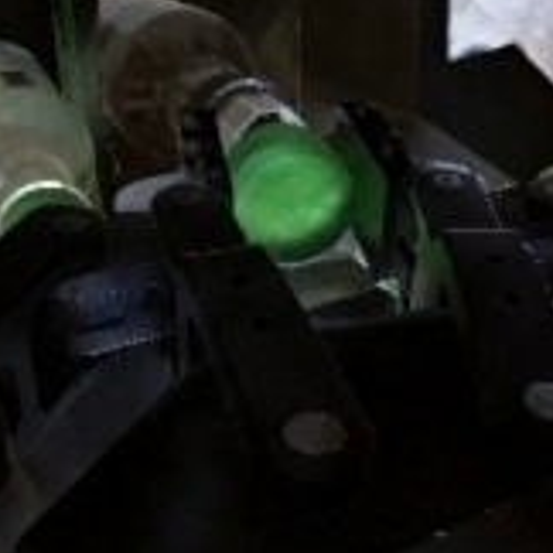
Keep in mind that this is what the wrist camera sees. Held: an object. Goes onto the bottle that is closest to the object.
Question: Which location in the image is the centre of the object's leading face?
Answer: [278, 181]
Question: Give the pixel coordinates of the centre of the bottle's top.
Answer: [270, 146]
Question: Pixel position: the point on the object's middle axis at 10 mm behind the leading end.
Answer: [286, 197]
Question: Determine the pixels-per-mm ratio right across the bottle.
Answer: 3.8
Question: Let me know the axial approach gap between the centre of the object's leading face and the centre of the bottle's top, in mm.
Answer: 26.6 mm
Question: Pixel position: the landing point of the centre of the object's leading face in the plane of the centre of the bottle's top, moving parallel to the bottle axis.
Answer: [232, 144]
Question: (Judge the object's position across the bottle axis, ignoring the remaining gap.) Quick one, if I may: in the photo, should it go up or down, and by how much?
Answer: Down, 1.3 mm
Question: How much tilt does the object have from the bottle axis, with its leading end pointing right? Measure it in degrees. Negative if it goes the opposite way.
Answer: 15
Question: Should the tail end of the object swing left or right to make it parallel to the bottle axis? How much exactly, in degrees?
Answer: right, 15°
